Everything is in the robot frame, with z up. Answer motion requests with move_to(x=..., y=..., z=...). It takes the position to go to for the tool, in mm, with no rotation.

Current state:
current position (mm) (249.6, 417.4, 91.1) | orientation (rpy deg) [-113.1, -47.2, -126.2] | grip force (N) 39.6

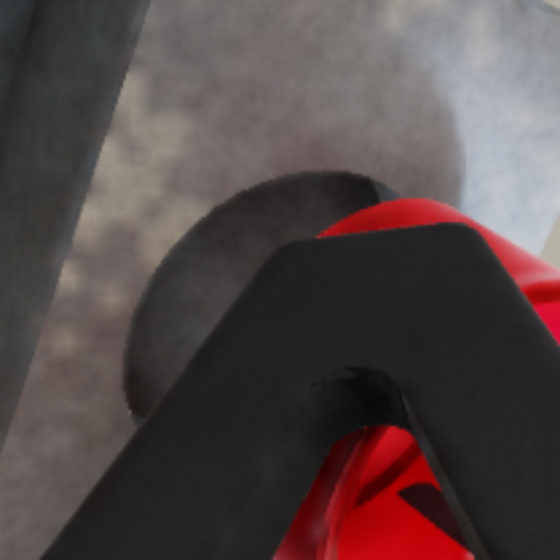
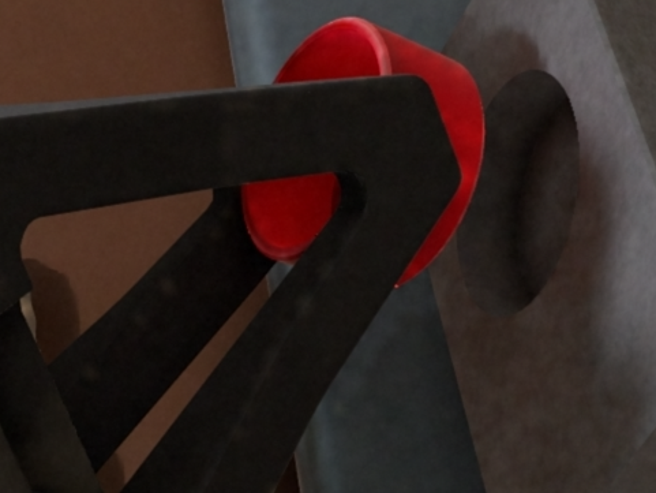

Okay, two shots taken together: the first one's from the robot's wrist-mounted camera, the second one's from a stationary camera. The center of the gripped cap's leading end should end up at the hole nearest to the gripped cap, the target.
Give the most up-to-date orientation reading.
[-113.1, -47.2, -126.2]
